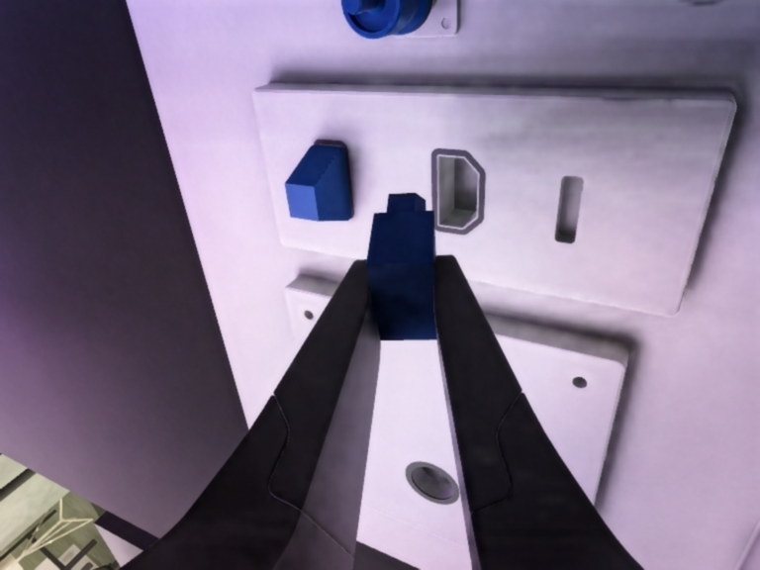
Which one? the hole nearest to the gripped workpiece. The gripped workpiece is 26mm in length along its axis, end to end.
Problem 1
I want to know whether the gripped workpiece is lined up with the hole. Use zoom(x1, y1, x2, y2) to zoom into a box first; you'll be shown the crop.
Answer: zoom(230, 40, 520, 330)
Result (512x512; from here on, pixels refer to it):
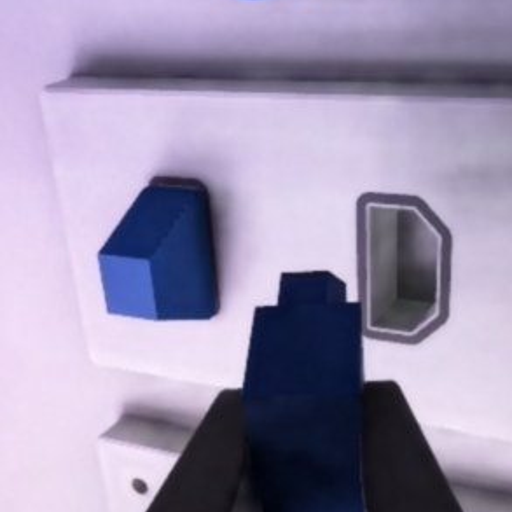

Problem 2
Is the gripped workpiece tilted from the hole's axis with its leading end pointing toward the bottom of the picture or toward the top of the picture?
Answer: up

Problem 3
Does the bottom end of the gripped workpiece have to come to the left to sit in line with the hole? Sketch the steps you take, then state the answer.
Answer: Leading end at (317, 325), hole at (402, 273)
Gap along the axis ≈ 19.9 mm
Pushed straight in, it lands at (373, 271)
Its miss has a component of 29.9 px to the left
Scale that way ≈ 6.58 px/mm
Offset = 29.9 / 6.58 = 4.5 mm
=> no
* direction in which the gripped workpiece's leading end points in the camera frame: [0.08, -0.69, 0.72]
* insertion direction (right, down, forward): [0.45, -0.49, 0.75]
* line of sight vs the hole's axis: 28°
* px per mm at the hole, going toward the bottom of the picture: 6.5
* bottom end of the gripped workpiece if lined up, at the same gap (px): (350, 328)
